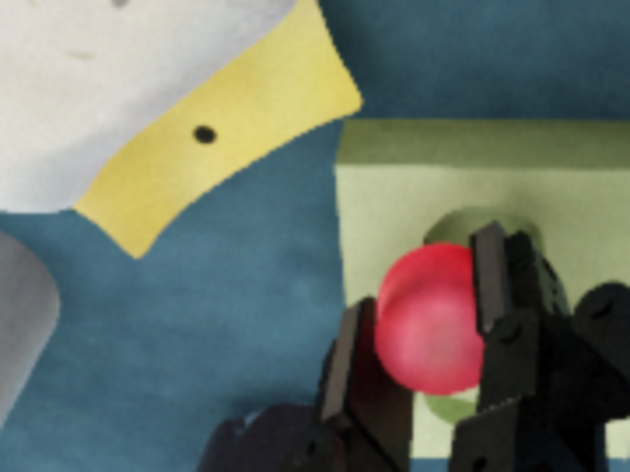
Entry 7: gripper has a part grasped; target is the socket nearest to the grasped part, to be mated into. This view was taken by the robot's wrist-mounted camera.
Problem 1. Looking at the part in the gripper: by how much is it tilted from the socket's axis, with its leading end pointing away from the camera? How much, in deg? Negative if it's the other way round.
13
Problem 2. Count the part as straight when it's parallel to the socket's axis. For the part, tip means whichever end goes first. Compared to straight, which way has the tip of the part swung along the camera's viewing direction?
Away from the camera
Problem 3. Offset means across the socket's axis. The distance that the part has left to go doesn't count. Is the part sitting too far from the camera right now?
No
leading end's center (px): [442, 299]
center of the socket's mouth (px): [483, 251]
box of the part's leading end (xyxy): [378, 243, 505, 353]
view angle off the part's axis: 37°
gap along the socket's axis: 18 mm
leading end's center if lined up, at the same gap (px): [484, 307]
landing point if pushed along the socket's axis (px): [443, 243]
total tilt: 14°
